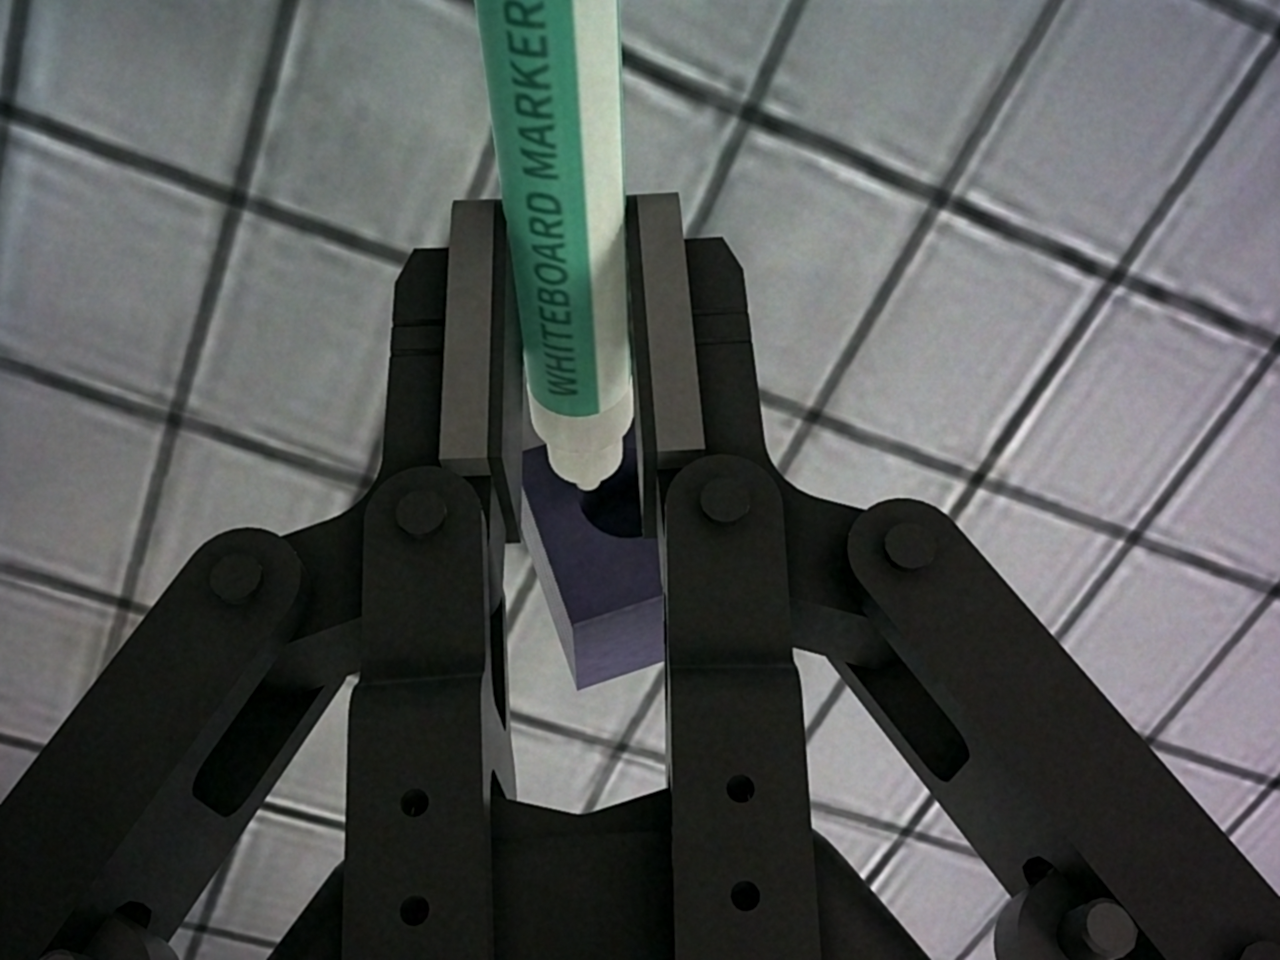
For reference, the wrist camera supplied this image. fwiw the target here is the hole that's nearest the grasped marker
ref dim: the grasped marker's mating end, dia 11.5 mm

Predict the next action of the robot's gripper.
Swing the grasped marker's rear end 8.0° towards the camera, pivoting on its leading end. Shift the grasped marker 6 mm right. Then slide it straight in.
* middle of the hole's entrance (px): (627, 492)
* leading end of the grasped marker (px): (588, 486)
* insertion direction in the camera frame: [-0.02, 0.45, 0.89]
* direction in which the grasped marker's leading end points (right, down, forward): [0.01, 0.57, 0.82]
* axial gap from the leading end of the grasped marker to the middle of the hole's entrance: 2 mm
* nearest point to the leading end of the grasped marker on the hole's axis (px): (628, 486)
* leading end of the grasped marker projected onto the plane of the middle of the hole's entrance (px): (588, 492)
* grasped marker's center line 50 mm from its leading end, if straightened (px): (582, 304)
